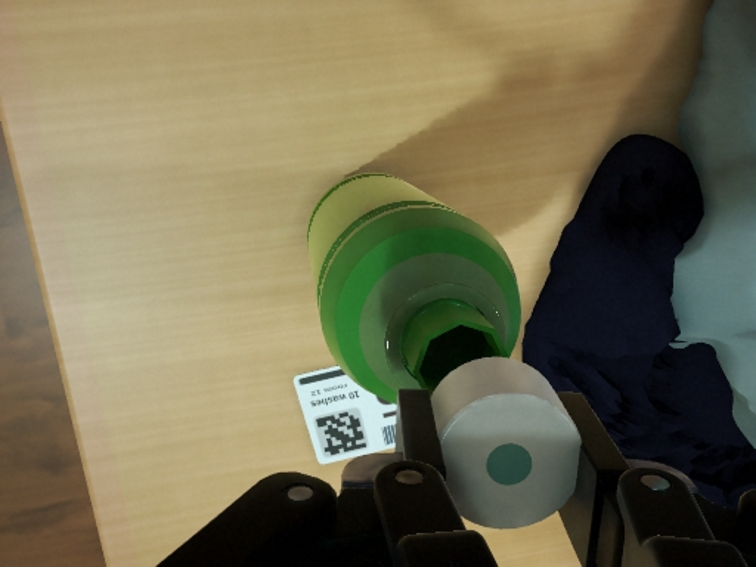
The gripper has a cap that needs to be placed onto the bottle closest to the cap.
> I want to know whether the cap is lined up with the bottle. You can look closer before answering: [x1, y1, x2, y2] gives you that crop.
[390, 280, 640, 530]
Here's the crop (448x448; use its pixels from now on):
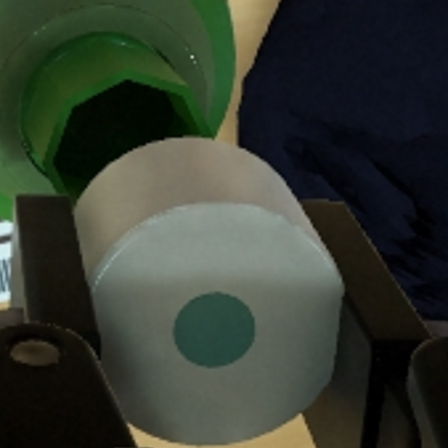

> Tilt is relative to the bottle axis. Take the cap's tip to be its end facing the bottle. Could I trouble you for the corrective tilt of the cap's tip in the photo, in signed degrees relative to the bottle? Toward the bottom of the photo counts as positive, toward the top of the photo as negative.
+2°

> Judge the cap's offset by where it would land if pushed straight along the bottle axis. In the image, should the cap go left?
Yes

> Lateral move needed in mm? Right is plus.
-2 mm

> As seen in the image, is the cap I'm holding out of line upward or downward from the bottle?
downward

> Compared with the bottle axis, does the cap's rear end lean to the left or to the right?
left

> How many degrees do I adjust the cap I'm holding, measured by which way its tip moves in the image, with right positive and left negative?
-6°

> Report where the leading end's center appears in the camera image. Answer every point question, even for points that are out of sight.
[183, 248]

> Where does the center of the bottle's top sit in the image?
[130, 154]

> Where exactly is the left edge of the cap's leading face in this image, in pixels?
[62, 248]

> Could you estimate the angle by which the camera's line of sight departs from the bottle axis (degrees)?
23 degrees

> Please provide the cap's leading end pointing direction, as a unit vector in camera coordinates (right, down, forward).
[-0.02, -0.26, 0.96]

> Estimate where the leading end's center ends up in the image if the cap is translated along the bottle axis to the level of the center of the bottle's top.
[142, 187]
